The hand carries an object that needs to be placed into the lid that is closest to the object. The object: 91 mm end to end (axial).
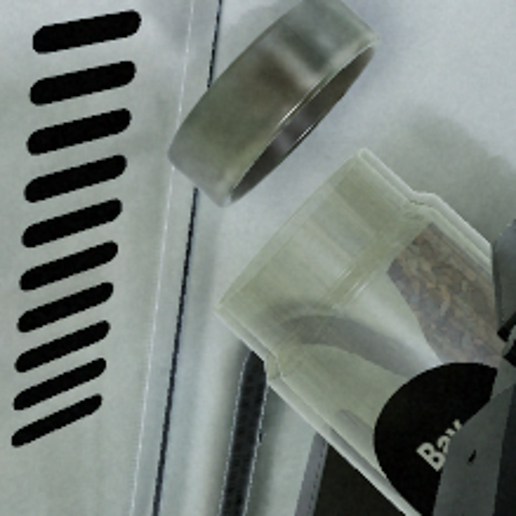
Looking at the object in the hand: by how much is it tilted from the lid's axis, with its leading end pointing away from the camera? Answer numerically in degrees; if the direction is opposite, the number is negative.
+1

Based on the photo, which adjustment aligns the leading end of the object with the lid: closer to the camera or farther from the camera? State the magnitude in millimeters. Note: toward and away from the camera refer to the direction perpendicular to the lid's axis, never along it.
Hard to tell from this view: probably between 2.0 mm farther and 18.0 mm farther. A closer look or another angle would help.
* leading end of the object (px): (290, 227)
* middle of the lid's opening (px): (305, 123)
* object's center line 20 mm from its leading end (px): (374, 304)
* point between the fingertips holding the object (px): (458, 350)
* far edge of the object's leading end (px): (298, 228)
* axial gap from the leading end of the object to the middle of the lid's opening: 11.7 mm
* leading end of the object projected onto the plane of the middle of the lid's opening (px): (242, 182)
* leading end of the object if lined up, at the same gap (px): (350, 164)
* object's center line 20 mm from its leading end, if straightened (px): (374, 304)
